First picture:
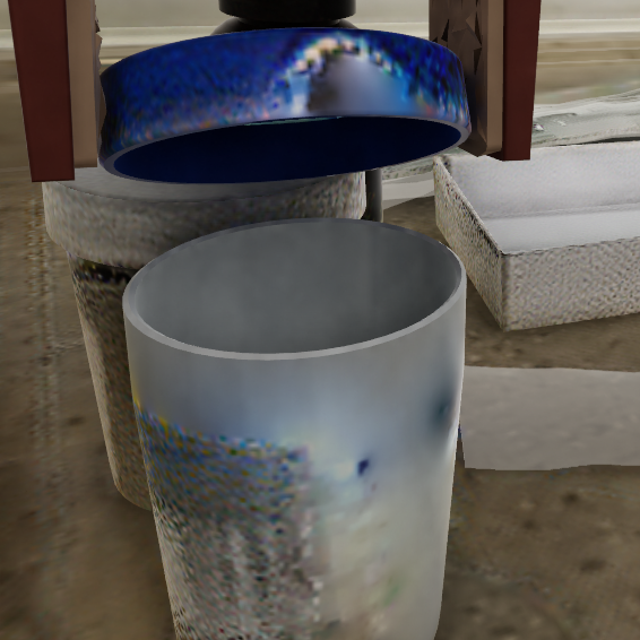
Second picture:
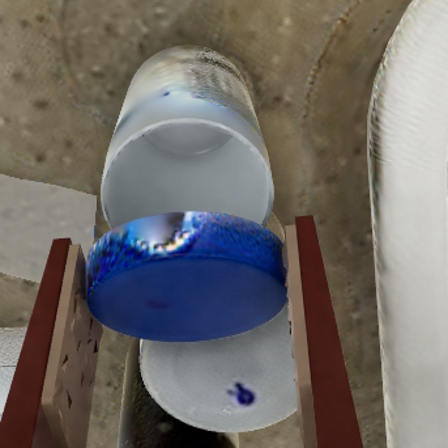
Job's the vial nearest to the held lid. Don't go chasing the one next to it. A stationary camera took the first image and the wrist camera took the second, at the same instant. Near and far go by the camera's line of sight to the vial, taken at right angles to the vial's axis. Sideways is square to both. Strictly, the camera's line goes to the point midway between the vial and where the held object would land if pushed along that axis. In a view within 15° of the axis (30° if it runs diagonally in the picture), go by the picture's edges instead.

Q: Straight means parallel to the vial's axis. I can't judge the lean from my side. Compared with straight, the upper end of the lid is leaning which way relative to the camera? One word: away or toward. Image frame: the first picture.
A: away

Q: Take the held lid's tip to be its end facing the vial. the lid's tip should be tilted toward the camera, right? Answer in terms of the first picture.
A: no

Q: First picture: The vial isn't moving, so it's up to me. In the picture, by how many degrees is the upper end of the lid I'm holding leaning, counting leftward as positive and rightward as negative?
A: 4°

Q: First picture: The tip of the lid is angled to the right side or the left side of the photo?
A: It is angled to the right side.

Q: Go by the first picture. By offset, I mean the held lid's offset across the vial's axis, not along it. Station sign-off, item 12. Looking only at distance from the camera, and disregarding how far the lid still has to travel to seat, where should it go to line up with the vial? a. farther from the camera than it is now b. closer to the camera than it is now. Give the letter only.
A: b

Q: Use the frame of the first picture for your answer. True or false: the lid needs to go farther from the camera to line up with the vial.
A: False
